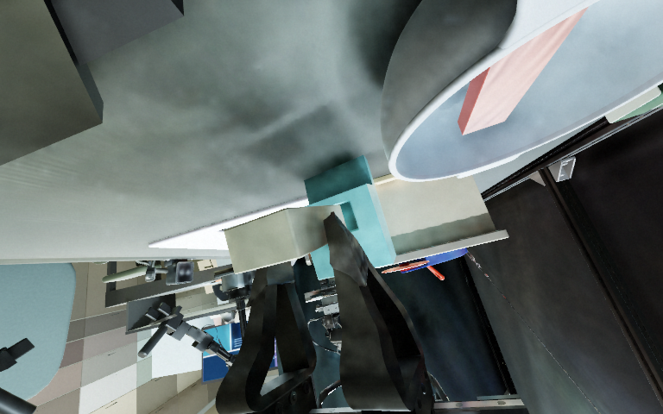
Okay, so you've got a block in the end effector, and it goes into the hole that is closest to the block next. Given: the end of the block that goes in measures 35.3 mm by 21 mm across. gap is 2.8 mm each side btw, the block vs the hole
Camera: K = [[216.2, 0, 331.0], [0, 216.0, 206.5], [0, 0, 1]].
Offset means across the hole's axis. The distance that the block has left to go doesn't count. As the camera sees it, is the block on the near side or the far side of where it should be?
the near side
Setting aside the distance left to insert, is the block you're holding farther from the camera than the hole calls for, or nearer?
Nearer
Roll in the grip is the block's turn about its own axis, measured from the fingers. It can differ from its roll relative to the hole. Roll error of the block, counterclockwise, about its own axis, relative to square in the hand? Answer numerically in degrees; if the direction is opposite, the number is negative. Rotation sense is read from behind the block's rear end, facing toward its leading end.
-6
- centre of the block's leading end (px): (322, 225)
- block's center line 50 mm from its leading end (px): (283, 236)
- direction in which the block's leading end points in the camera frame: [0.36, -0.03, 0.93]
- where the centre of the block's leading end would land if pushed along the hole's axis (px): (337, 220)
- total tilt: 1 degree
